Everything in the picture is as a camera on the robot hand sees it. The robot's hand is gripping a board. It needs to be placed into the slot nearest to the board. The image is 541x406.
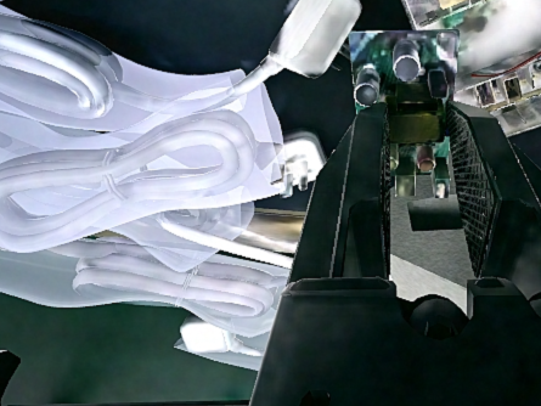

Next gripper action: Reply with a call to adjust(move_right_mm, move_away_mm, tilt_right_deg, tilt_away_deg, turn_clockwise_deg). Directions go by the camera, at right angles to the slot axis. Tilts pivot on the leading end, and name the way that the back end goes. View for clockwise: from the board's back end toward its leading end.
adjust(18.7, -0.7, -6, 1, 0)

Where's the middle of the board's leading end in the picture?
(405, 186)

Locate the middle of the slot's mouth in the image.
(453, 211)

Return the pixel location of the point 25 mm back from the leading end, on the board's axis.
(405, 136)

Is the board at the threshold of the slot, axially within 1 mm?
No

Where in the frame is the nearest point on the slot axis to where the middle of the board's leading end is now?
(452, 184)

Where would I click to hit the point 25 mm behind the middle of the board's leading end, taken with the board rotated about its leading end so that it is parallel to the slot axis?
(398, 136)

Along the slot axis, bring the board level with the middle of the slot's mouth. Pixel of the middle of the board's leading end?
(409, 213)
